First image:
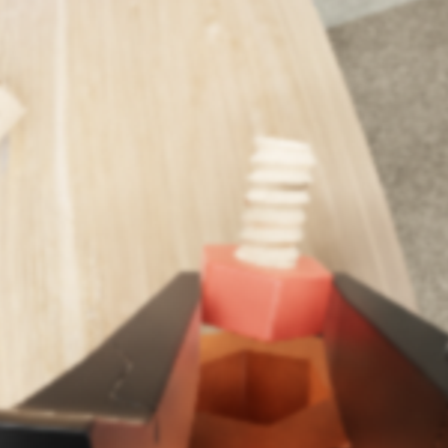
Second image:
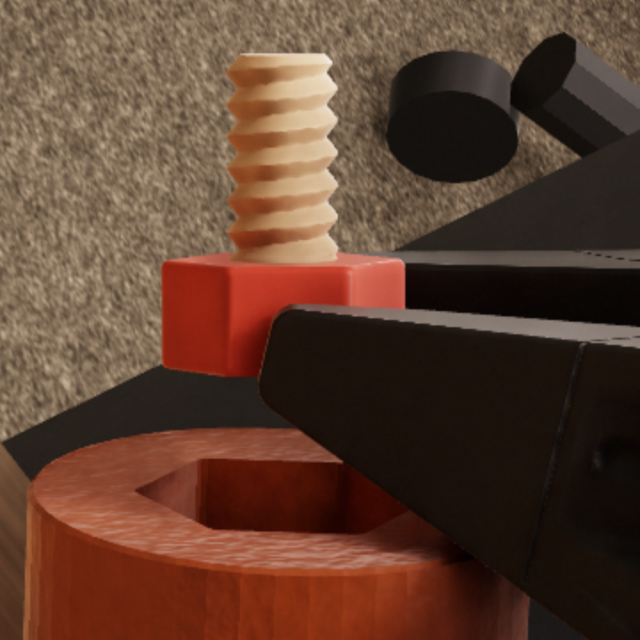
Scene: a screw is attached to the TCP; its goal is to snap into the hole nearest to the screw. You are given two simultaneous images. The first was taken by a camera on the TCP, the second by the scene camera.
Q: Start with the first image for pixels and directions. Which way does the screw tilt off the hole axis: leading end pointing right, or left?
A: left

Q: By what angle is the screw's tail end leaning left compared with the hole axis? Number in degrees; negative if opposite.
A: -10
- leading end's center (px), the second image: (283, 368)
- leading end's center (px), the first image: (255, 317)
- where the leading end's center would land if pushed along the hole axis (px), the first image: (255, 382)

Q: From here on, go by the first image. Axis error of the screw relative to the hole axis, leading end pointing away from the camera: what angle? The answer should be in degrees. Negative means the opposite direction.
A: -4

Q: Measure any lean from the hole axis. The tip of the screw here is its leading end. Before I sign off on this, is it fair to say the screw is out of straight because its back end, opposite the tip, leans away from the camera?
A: Yes
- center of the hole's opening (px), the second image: (280, 495)
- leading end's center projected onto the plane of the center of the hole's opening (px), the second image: (278, 494)
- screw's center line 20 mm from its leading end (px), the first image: (273, 219)
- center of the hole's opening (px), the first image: (254, 383)
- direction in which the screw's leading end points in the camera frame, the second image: [0.01, 1.00, 0.02]
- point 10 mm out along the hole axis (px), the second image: (283, 409)
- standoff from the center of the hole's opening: 14.8 mm

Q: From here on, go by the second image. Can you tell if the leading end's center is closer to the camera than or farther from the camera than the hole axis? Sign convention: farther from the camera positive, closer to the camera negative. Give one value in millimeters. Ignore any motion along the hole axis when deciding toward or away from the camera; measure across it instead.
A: 0.2

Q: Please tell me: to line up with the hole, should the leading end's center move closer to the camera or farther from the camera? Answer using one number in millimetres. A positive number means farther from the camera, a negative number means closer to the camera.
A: -0.2
